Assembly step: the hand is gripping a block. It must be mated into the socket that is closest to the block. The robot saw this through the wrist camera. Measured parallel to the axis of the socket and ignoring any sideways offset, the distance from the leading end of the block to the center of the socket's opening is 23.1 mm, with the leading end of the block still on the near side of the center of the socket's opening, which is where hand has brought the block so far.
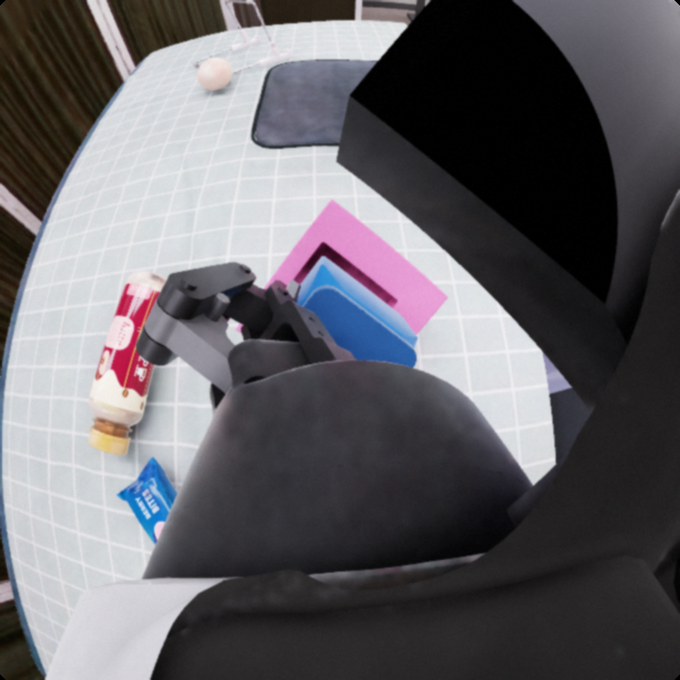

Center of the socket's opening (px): (331, 309)
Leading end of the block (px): (332, 325)
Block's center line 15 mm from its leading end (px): (333, 334)
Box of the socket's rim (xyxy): [264, 241, 398, 370]
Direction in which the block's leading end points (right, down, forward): [-0.04, -0.36, 0.93]
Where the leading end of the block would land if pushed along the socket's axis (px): (331, 315)
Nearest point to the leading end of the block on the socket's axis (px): (333, 319)
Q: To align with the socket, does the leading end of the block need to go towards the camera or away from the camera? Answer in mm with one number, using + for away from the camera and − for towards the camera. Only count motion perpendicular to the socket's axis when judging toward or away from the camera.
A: -4
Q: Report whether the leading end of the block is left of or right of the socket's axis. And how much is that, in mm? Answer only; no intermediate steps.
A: 1 mm left
